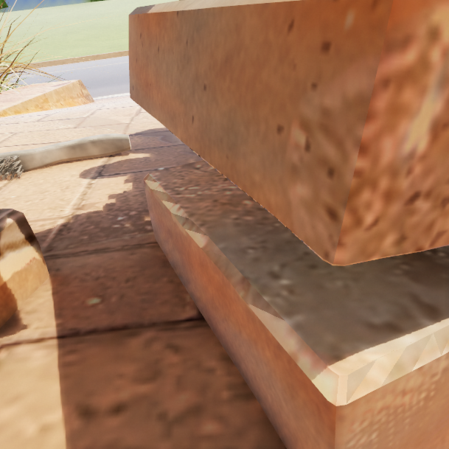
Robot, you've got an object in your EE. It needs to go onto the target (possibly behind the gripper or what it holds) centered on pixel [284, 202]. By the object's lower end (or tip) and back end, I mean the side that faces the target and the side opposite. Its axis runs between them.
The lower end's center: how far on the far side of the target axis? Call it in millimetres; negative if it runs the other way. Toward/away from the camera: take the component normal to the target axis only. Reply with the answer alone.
-0.8

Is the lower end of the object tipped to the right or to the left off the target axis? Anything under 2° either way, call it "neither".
left

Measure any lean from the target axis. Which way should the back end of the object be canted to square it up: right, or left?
It should be canted left.

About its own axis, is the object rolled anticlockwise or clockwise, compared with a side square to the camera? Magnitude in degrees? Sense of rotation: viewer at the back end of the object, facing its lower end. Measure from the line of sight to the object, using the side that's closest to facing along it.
33° anticlockwise

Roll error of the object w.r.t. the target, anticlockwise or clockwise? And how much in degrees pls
1° clockwise

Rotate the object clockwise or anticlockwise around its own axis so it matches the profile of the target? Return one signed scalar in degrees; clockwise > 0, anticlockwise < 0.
-1
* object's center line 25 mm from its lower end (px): [289, 76]
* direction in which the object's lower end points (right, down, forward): [-0.06, 0.91, 0.42]
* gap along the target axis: 33.4 mm
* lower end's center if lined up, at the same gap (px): [281, 134]
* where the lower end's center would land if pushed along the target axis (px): [283, 203]
